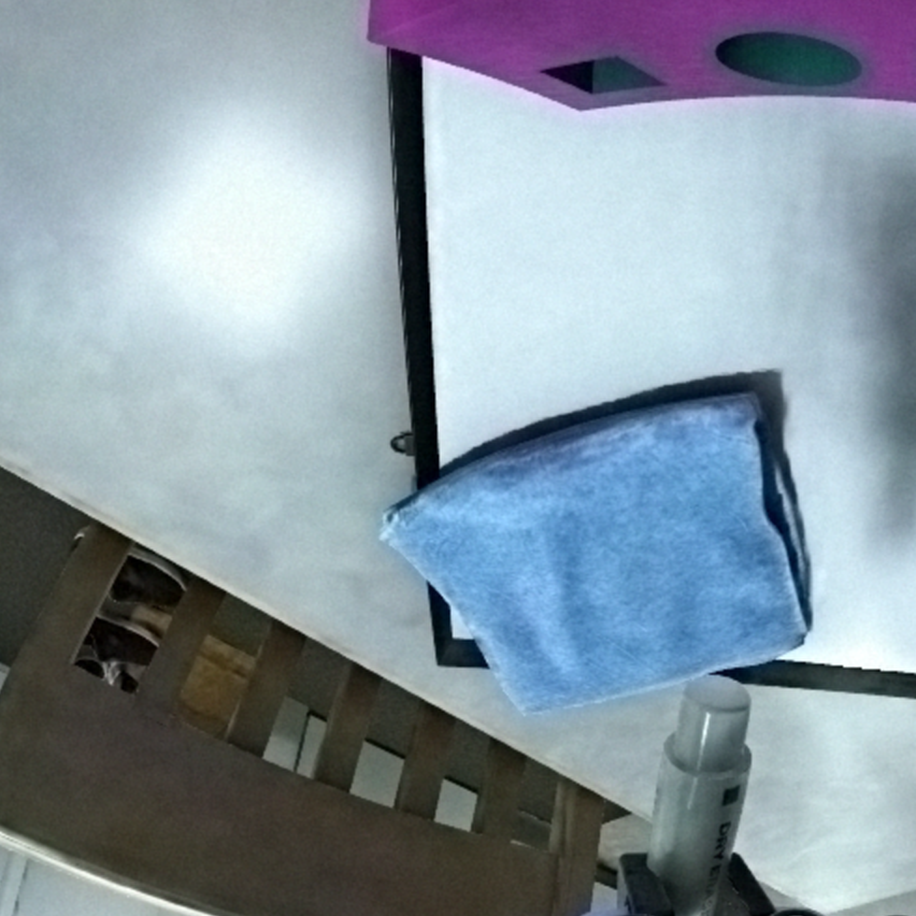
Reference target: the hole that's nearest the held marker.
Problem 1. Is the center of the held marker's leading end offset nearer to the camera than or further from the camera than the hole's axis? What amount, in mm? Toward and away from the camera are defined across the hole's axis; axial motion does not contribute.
0 mm
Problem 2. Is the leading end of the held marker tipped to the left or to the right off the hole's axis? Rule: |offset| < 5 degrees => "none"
none
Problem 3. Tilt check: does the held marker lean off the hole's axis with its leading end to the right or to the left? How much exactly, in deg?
Left, 1 degree
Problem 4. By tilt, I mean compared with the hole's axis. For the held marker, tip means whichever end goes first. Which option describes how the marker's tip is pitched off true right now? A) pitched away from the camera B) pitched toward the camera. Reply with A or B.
B
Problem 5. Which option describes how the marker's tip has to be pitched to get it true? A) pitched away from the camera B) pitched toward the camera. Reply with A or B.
A
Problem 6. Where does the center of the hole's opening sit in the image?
(788, 60)
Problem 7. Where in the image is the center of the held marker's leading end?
(718, 690)
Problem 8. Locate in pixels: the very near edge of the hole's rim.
(789, 33)
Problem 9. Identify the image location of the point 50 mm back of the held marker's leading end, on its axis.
(684, 876)
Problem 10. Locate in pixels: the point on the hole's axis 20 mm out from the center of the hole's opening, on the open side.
(783, 167)
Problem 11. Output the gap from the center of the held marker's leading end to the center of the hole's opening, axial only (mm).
113 mm
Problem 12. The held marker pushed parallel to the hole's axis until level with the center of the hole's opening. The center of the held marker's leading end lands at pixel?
(787, 60)
